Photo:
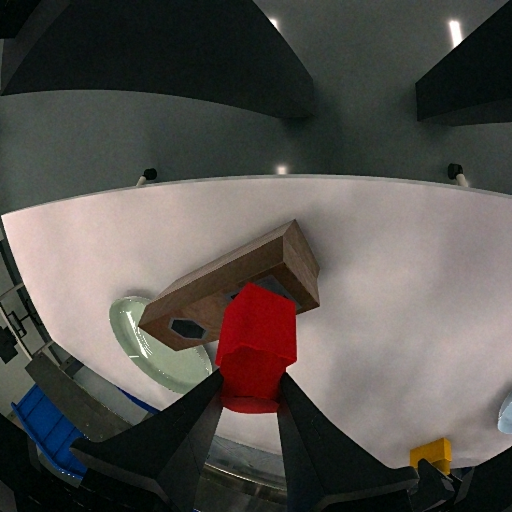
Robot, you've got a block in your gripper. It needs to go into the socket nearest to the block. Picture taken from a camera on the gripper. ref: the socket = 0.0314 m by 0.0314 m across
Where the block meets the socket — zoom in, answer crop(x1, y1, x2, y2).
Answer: crop(140, 230, 370, 460)
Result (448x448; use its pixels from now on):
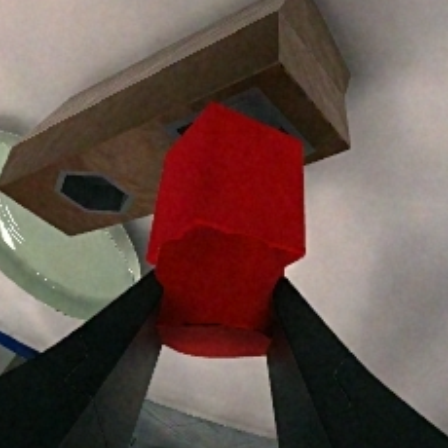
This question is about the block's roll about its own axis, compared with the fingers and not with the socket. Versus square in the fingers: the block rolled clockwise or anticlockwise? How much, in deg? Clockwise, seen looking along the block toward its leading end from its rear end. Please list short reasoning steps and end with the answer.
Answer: Across its leading end, its midline runs from [186, 130] to [274, 166]
Square in the fingers, that would run from [180, 145] to [283, 152]
So it's rolled about 29° clockwise
Answer: 29° clockwise
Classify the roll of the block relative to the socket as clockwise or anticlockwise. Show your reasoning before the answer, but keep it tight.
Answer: Across its leading end, its midline runs from [186, 130] to [274, 166]
Matched to the socket, that would run from [200, 120] to [259, 174]
So it's rolled about 24° anticlockwise
Answer: anticlockwise
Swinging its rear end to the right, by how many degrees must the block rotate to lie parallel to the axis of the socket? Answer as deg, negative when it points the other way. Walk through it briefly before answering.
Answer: Leading end at [231, 149]
50 mm back along its center line: [217, 309]
If it were straight, that would be at [217, 309]
The difference has a component of 0.3 px to the right
At about 4.19 px/mm, that's 0.3 / 4.19 = 0.1 mm
Its rear end leans asin(0.1 / 50) = 0° that way
Answer: 0
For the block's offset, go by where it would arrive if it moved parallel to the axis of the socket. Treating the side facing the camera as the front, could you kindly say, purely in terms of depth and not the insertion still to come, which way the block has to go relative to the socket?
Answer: Toward the back
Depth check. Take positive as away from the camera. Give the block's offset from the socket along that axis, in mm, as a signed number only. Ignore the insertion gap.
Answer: -12.8
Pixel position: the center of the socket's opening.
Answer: [240, 140]
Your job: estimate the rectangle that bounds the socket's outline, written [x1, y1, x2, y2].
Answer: [174, 96, 303, 176]
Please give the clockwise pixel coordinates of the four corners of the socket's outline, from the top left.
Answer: [174, 129], [253, 96], [303, 150], [229, 176]
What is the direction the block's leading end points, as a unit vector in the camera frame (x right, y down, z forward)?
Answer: [0.07, -0.65, 0.76]
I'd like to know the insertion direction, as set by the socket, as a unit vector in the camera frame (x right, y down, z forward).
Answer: [0.08, -0.65, 0.75]
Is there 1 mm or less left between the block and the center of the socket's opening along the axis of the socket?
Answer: no
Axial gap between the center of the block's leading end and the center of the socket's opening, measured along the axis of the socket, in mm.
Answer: 13.8 mm
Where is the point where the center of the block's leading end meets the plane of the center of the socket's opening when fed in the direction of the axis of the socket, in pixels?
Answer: [234, 115]
